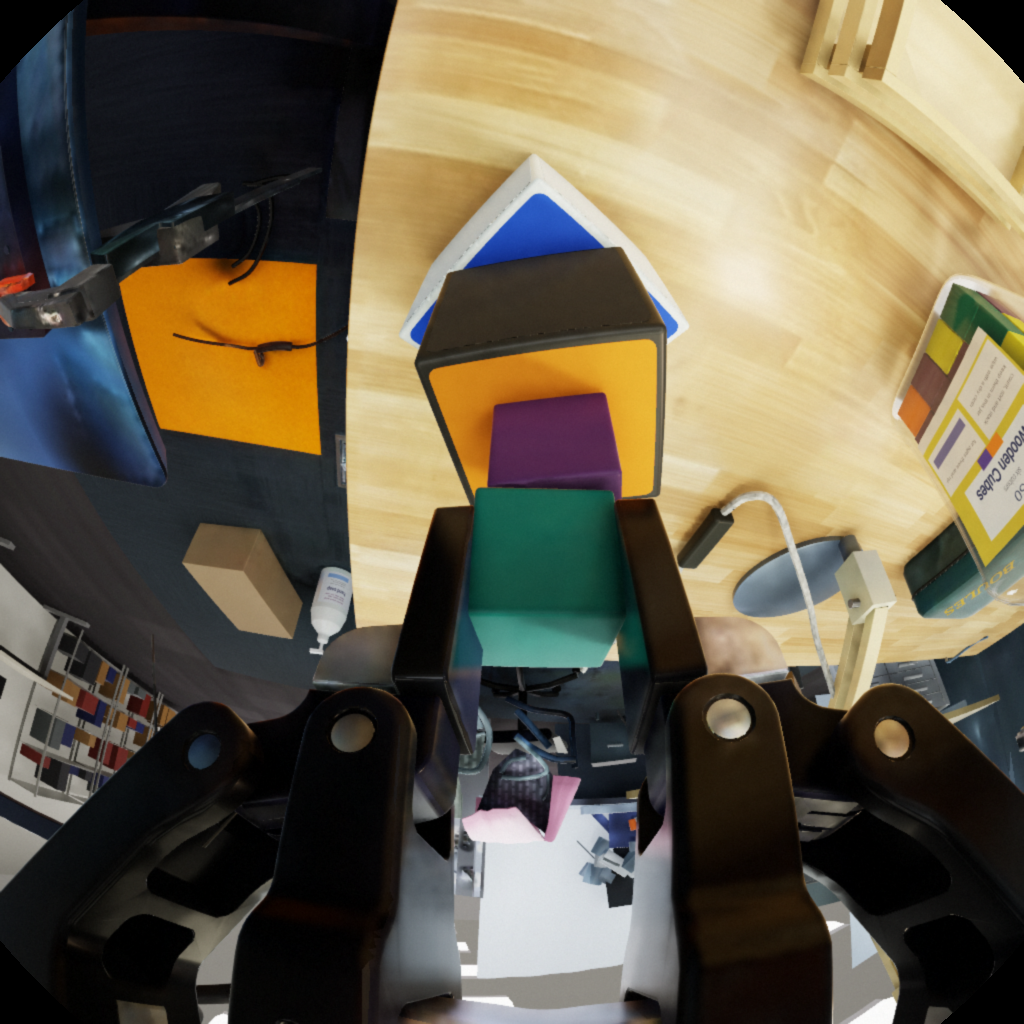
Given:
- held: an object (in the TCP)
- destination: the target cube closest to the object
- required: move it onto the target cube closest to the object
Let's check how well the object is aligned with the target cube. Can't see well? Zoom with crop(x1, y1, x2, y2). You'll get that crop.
crop(370, 370, 690, 690)
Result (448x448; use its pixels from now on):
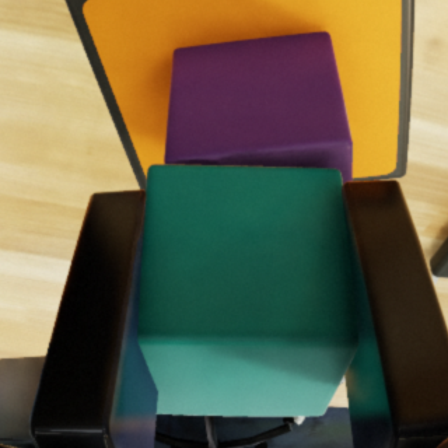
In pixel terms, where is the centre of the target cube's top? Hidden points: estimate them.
(266, 211)
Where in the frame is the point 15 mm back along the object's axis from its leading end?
(241, 313)
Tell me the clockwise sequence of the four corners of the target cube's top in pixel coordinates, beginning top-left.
(161, 161), (354, 142), (352, 252), (195, 266)
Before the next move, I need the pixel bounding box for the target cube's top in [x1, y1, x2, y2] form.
[161, 142, 354, 266]
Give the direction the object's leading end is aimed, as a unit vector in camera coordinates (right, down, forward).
[0.03, -0.79, 0.61]
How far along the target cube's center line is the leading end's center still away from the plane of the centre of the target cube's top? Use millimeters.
1 mm
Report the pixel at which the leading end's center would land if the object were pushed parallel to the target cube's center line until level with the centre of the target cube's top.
(240, 213)
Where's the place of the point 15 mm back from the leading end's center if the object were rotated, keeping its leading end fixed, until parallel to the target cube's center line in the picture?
(242, 312)
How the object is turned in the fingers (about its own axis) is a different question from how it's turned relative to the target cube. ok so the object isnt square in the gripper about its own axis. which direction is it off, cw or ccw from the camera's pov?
cw
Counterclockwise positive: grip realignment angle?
+5°
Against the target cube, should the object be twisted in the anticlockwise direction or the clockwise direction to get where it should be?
anticlockwise
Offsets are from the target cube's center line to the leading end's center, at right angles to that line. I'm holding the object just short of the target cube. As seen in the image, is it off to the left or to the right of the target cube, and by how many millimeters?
To the left, 4 mm
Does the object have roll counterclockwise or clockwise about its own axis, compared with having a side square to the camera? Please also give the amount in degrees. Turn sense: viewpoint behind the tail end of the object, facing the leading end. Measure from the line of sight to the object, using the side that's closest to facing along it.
3° clockwise
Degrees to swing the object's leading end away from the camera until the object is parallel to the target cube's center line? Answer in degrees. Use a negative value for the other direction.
1
